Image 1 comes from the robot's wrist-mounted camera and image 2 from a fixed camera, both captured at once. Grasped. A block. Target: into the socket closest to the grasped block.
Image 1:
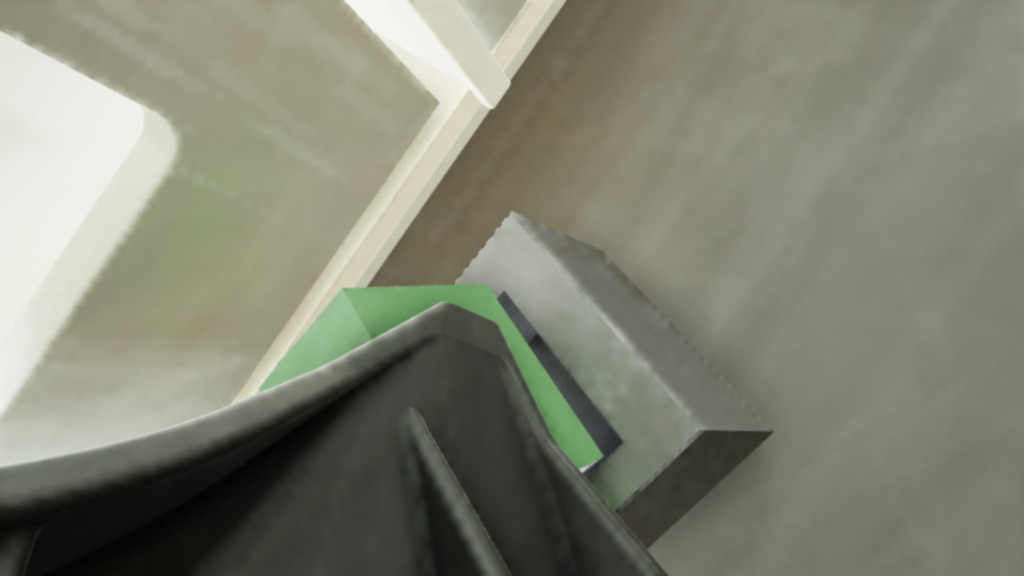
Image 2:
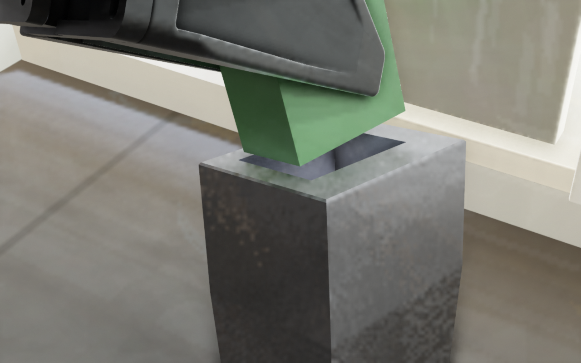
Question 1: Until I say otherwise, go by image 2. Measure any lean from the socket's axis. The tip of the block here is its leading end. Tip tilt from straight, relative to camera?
3° away from the camera.

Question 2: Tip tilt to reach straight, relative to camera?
3° toward the camera.

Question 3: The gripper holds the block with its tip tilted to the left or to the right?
The tip is tilted to the right.

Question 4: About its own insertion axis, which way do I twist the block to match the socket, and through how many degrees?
Counterclockwise, through 8 degrees.
